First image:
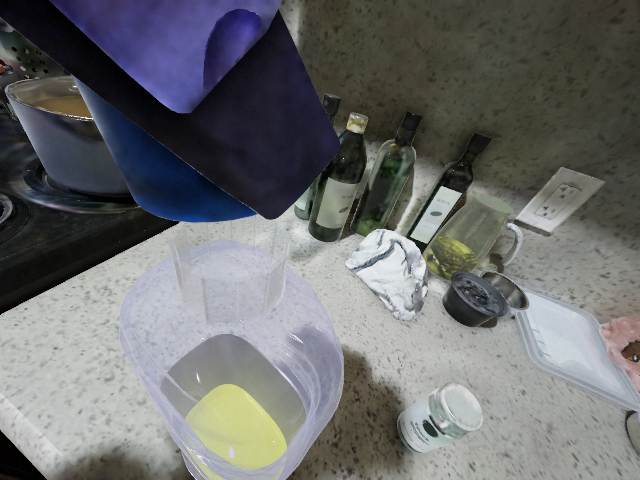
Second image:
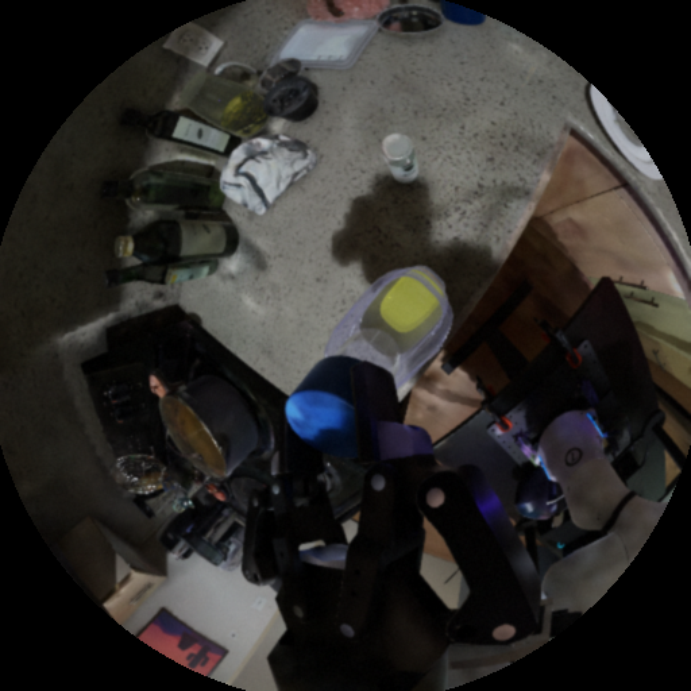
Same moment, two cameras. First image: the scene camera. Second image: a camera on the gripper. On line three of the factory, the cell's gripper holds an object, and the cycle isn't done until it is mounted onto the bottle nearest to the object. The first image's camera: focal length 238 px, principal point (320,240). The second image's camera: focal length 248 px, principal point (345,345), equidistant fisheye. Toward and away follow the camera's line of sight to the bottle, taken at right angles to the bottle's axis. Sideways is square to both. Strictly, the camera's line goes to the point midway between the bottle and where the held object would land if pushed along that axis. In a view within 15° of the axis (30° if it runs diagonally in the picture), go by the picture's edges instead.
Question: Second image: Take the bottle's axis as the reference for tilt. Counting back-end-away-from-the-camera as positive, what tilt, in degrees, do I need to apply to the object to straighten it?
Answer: -10 degrees
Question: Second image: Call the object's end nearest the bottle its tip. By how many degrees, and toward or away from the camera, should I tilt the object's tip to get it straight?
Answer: 10 degrees, away from the camera.
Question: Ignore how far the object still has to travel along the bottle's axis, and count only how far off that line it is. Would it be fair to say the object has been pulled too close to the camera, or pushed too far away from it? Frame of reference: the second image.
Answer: pushed
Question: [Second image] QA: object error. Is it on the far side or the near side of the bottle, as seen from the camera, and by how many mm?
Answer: Far side, 2 mm
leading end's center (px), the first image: (226,181)
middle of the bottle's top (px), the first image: (234,237)
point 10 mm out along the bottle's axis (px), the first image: (234,211)
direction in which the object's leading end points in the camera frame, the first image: [-0.04, 0.78, 0.62]
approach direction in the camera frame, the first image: [-0.22, 0.76, 0.62]
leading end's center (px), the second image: (349,390)
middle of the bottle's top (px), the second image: (361,370)
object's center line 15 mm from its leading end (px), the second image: (338,410)
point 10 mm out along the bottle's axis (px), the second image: (356,378)
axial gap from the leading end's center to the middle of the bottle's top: 19 mm
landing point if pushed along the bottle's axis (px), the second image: (360,374)
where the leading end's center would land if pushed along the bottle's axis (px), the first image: (227,235)
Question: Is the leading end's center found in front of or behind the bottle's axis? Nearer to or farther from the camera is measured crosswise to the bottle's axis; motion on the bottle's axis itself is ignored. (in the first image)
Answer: behind
